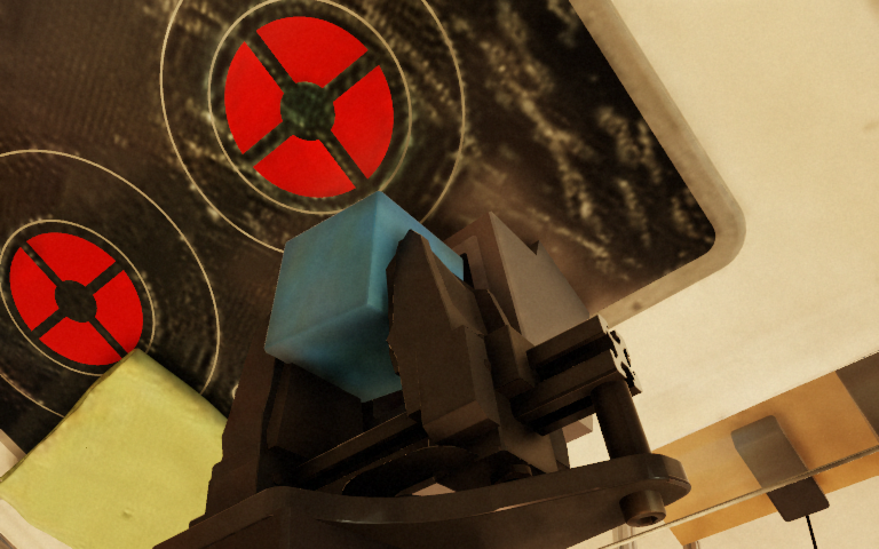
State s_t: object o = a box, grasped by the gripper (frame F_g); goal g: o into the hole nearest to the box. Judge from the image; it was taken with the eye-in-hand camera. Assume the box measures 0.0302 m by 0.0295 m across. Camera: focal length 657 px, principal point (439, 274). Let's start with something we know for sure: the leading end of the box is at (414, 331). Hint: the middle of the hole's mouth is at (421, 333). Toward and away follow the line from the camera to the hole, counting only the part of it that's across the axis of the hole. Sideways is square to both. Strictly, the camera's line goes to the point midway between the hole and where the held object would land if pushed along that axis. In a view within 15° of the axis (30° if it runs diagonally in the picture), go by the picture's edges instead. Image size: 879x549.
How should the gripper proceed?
Turn the box 10° counterclockwise, as seen from its back end. Then slide it straight in.

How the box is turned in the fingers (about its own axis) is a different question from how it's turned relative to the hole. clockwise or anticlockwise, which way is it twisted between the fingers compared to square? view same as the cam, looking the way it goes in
clockwise

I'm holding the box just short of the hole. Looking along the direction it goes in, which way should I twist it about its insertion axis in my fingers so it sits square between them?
Counterclockwise

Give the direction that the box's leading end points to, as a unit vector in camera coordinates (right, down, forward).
[0.61, 0.48, 0.63]

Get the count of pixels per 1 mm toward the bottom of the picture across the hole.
4.2

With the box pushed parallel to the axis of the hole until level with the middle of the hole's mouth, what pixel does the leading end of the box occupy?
(420, 335)

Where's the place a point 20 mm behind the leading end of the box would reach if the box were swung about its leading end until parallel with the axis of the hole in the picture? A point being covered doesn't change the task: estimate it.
(356, 292)

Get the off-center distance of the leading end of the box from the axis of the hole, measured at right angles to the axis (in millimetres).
1 mm
